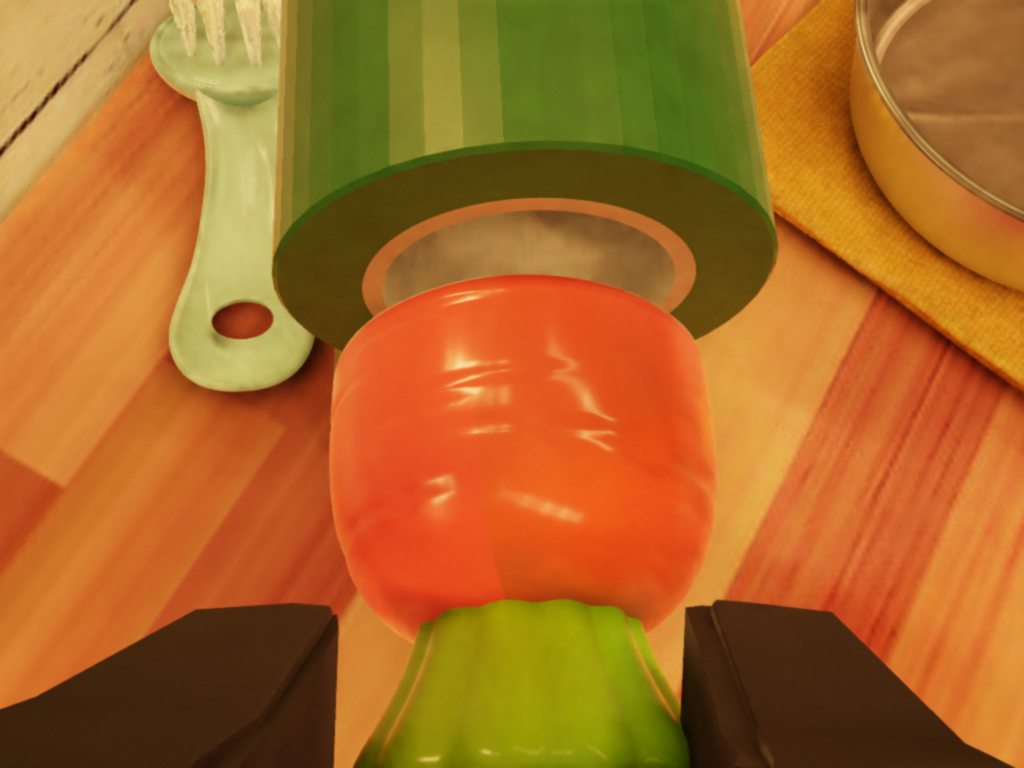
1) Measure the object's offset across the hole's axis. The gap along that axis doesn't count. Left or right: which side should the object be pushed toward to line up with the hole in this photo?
right
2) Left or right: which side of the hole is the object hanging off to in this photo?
left
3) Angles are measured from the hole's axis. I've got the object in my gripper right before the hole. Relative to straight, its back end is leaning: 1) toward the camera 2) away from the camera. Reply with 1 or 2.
1
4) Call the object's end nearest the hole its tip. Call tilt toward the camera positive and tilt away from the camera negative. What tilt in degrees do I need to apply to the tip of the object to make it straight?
+8°
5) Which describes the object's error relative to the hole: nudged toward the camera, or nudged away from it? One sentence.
It's nudged toward the camera.
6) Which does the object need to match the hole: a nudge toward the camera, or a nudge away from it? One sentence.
It needs a nudge away from the camera.
